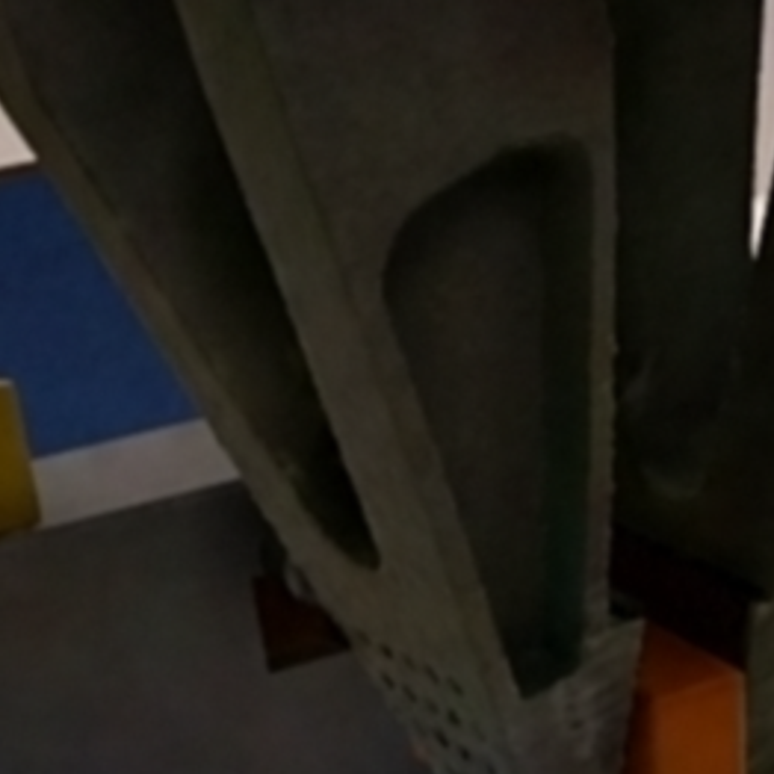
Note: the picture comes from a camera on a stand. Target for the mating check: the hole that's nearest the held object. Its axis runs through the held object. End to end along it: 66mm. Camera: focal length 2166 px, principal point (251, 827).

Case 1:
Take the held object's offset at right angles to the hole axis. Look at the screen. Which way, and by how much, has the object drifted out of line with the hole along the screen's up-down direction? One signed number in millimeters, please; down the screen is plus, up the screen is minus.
-6 mm

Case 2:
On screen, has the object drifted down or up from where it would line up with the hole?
Up

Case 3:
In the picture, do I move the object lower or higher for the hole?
Move it lower in the picture.

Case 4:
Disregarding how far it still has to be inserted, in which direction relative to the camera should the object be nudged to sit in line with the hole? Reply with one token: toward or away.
away

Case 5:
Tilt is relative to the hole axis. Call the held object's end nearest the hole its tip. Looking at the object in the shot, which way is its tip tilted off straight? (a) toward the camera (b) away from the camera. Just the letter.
a

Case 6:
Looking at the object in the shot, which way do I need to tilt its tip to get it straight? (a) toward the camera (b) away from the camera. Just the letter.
b

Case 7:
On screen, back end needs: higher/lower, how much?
Higher, 9°

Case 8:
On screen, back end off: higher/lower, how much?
Lower, 9°
